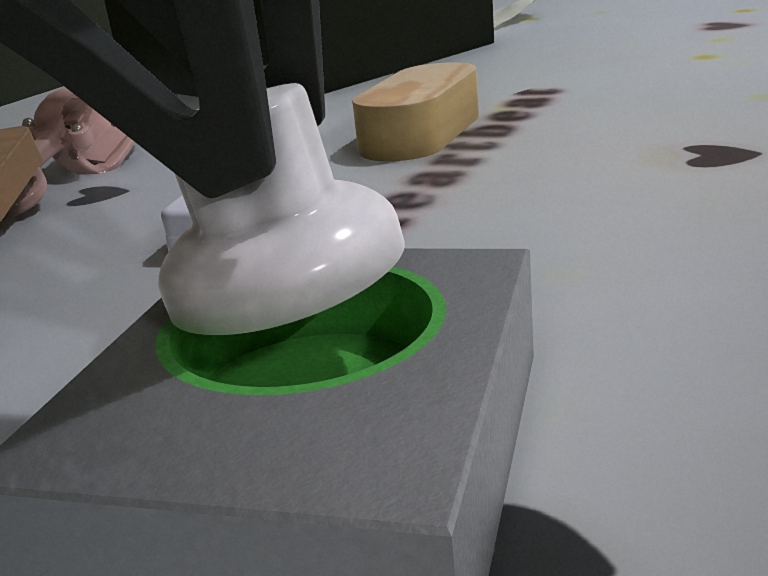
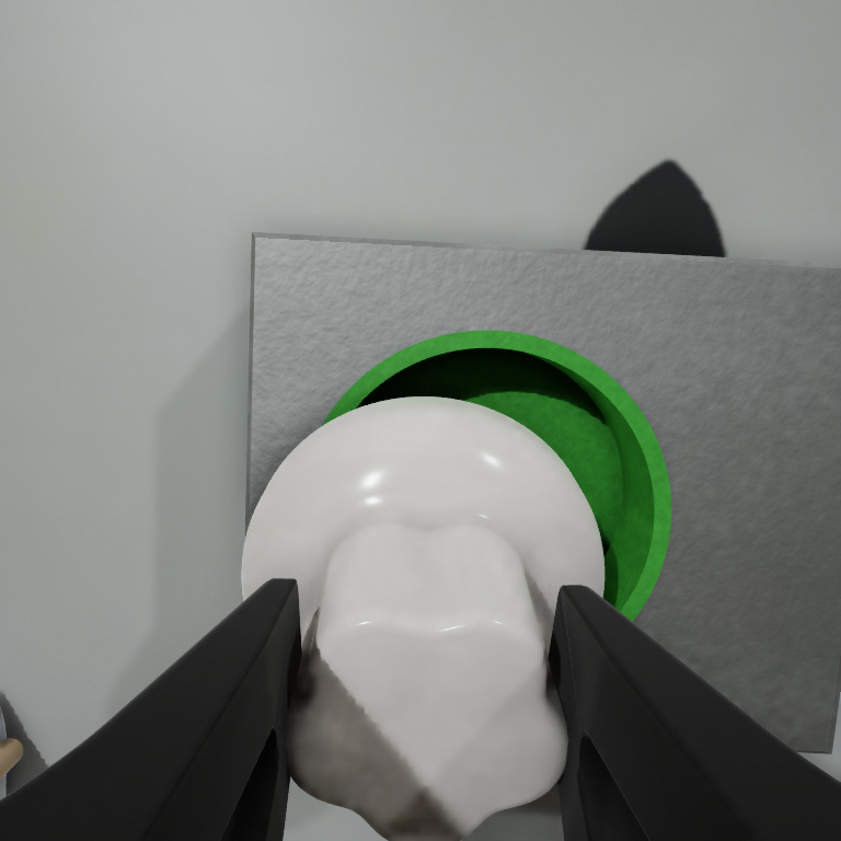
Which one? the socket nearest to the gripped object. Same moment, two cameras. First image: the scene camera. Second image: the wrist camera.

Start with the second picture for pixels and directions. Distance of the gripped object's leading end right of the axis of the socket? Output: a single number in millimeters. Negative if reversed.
-10.0
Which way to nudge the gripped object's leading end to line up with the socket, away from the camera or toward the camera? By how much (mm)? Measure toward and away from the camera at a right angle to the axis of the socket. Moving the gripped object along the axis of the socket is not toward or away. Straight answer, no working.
3.7 mm toward
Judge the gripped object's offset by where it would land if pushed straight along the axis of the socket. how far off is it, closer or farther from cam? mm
farther, 3.7 mm
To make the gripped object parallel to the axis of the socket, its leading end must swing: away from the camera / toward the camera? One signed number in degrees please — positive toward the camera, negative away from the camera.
-9.6
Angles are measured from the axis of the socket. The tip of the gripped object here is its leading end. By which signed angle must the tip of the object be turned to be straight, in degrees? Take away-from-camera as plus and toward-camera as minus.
+9.6°
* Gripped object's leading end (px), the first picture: [287, 276]
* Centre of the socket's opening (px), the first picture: [301, 318]
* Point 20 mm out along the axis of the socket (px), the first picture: [286, 223]
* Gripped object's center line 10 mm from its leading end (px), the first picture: [272, 231]
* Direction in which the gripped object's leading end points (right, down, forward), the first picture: [0.26, 0.89, 0.38]
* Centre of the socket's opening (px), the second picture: [484, 517]
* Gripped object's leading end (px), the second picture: [422, 559]
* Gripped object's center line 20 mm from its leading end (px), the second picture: [424, 640]
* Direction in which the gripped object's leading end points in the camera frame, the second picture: [-0.01, -0.29, 0.96]
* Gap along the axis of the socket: 4.9 mm
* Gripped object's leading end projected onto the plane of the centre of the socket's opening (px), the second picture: [422, 549]
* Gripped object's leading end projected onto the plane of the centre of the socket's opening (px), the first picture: [291, 297]
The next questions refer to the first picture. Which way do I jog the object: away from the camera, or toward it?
toward
